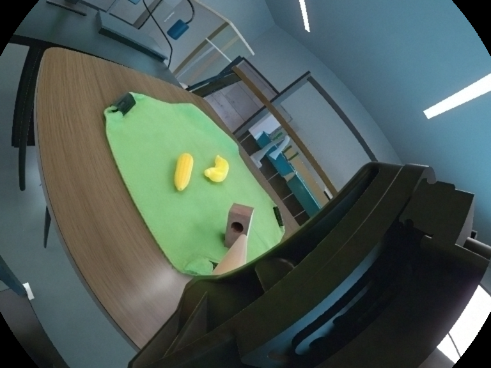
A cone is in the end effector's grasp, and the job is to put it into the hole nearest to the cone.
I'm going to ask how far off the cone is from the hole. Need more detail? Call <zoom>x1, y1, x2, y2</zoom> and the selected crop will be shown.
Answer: <zoom>200, 200, 300, 300</zoom>
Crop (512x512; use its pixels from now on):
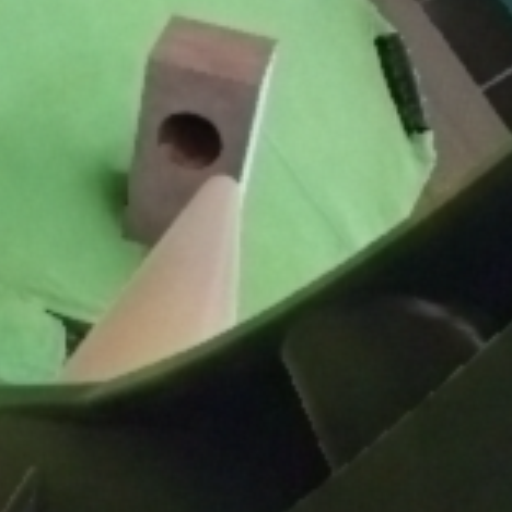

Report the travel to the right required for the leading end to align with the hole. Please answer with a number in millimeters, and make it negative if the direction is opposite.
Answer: -8.4

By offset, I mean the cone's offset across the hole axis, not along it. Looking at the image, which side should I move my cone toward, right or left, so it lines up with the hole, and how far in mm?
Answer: Left, 8.4 mm

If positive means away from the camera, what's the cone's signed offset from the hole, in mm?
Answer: -10.4 mm

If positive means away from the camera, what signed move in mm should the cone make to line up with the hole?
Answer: +10.4 mm

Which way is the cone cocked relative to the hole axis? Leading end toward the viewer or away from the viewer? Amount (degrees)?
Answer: 16° toward

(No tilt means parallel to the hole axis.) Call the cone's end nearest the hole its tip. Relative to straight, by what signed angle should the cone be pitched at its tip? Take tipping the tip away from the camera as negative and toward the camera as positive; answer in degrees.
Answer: -16°
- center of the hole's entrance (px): (189, 141)
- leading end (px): (226, 180)
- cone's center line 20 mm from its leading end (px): (189, 278)
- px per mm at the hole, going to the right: 5.4
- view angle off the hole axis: 35°
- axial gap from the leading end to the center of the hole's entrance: 21.3 mm
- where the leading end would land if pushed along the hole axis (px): (250, 114)
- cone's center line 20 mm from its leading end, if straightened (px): (199, 256)
